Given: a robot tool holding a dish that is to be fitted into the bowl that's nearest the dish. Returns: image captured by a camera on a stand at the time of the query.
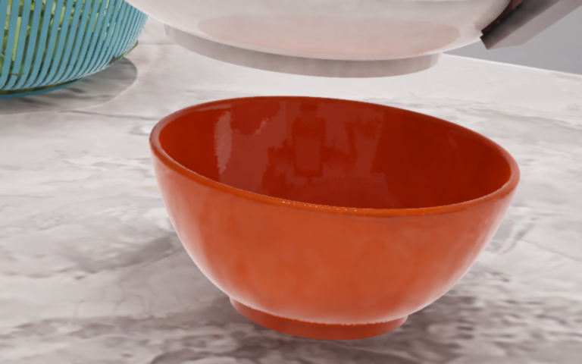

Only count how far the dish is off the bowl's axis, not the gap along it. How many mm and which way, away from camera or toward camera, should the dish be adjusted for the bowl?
17.1 mm toward the camera.
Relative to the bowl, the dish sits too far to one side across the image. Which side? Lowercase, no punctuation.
left
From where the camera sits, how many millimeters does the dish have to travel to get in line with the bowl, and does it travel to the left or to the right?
13.3 mm, to the right
